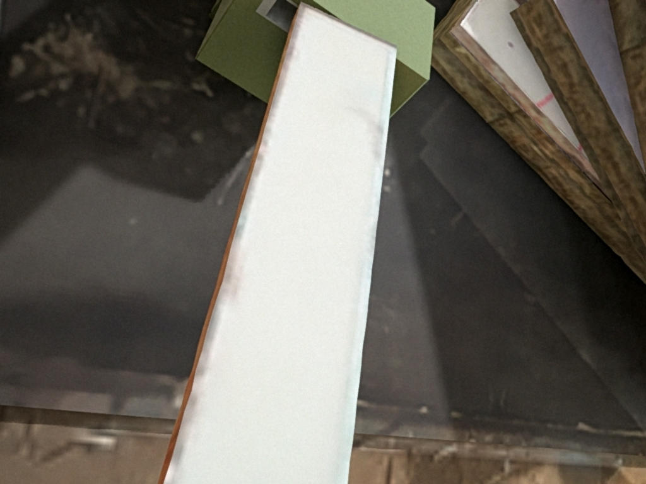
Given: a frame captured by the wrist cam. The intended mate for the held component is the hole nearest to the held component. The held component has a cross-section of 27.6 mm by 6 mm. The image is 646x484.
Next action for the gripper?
Roll the held component 11° clockwise, as seen from its rear end. Move the held component 7 mm left and 4 mm away from the camera. Then slide it straight in.
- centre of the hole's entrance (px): (318, 36)
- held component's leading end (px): (345, 32)
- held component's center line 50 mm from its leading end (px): (319, 162)
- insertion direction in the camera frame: [0.15, -0.74, 0.65]
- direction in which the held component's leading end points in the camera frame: [0.13, -0.75, 0.64]
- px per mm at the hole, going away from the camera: 3.3

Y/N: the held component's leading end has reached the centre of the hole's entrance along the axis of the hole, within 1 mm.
yes
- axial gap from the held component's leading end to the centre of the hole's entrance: 1 mm
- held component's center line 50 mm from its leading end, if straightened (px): (315, 159)
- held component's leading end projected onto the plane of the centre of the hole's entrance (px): (345, 31)
